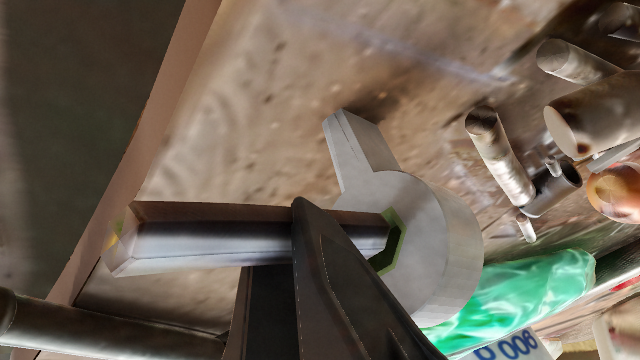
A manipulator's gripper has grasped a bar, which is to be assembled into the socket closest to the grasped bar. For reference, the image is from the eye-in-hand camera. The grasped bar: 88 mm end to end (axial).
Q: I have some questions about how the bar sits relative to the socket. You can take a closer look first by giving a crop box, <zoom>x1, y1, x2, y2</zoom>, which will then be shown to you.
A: <zoom>250, 120, 450, 320</zoom>
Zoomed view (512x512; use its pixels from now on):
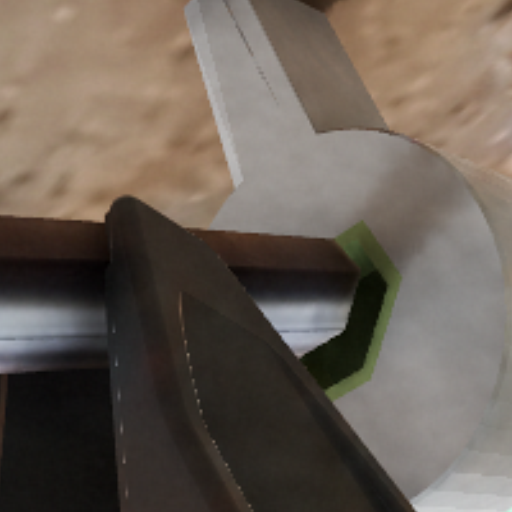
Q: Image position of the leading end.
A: x=321, y=298
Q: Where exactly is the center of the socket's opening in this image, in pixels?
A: x=329, y=321
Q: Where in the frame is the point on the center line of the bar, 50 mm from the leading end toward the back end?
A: x=35, y=301
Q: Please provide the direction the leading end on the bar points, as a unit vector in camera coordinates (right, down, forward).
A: [0.59, 0.07, 0.80]
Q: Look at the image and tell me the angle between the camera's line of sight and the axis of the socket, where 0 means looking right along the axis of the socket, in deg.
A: 36.1 degrees
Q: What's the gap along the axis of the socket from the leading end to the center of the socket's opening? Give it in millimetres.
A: 2.2 mm
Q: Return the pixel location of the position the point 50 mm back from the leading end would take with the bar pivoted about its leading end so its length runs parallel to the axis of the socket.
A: x=5, y=225
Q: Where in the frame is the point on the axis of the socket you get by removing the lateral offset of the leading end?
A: x=318, y=319
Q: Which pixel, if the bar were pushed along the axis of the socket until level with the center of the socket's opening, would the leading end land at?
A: x=332, y=300
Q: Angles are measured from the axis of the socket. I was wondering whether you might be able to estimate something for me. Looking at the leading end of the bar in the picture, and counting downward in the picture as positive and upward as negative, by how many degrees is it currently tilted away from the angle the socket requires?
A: -7.0°
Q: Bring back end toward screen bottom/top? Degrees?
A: Toward screen top, 7.0°
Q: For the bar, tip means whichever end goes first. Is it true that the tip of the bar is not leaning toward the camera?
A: Yes
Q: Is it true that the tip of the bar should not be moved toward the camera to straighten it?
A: No
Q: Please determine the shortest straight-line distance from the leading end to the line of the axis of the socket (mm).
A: 2.5 mm
